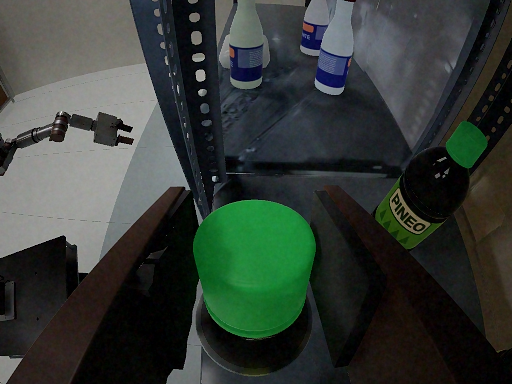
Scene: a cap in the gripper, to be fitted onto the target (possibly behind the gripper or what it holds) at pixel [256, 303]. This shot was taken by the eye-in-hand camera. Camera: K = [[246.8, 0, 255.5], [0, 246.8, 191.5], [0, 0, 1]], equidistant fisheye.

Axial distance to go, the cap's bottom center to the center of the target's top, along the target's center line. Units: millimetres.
Unclear from nearly end-on: probably 1 to 12 mm. A side view would help.
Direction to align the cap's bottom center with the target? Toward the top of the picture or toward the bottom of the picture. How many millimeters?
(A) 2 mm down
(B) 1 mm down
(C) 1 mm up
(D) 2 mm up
A
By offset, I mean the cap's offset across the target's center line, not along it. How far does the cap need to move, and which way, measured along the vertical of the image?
2 mm toward the bottom
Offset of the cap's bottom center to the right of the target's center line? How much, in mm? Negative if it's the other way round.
-1
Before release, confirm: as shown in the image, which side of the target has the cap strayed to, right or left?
Left
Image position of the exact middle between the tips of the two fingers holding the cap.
(254, 232)
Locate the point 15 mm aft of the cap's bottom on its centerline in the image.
(254, 262)
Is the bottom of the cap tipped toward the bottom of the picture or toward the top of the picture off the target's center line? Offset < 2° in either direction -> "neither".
Down
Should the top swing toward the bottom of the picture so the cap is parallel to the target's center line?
Yes
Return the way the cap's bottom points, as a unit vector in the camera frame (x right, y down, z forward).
[0.00, 0.81, 0.59]
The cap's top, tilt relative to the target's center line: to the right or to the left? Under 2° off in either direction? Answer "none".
none
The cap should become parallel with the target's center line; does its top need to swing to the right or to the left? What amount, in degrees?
1.3° right
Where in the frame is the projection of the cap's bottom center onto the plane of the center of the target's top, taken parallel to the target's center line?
(254, 296)
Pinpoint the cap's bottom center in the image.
(254, 292)
